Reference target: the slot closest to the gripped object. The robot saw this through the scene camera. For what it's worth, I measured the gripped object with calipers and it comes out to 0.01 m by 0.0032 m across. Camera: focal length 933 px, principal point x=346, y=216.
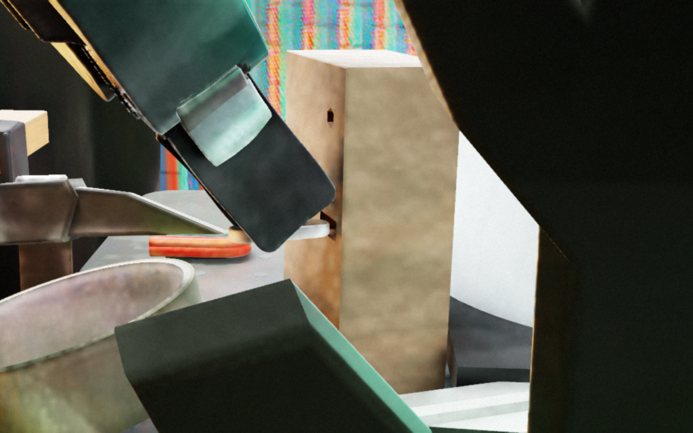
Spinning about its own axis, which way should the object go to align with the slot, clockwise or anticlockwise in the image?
It should go clockwise.
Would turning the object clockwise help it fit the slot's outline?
Yes.
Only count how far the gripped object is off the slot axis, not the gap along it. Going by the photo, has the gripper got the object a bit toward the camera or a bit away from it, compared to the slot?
A bit toward the camera, 5.2 mm.
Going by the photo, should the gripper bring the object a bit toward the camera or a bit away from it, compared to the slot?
A bit away from the camera, 5.2 mm.
